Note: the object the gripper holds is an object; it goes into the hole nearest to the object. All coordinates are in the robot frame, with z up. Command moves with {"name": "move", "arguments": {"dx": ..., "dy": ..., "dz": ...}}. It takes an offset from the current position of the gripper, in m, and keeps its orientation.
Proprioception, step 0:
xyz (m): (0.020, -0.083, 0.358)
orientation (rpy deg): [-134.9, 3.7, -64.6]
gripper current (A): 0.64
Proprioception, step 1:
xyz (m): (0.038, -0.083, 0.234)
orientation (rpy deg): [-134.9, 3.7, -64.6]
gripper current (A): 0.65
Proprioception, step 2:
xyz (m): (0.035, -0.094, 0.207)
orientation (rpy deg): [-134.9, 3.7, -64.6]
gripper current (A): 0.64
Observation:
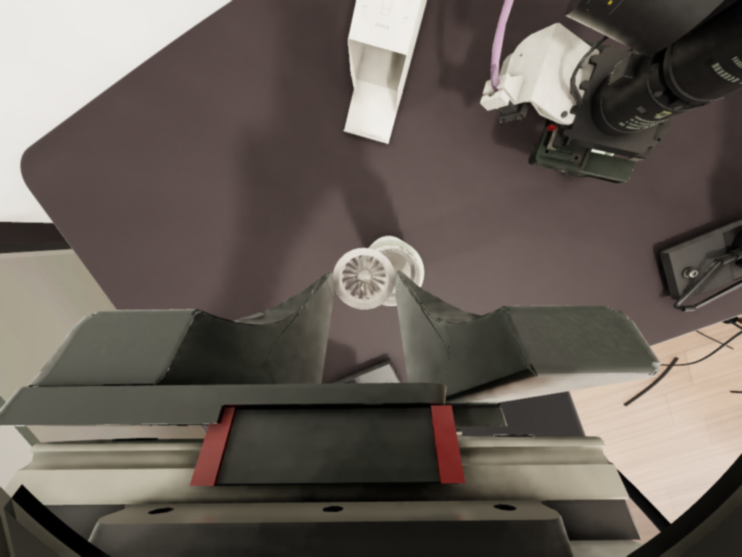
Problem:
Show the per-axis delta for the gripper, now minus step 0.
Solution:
(0.015, -0.011, -0.151)

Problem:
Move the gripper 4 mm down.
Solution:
{"name": "move", "arguments": {"dx": 0.000, "dy": 0.000, "dz": -0.004}}

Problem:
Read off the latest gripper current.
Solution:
0.64 A
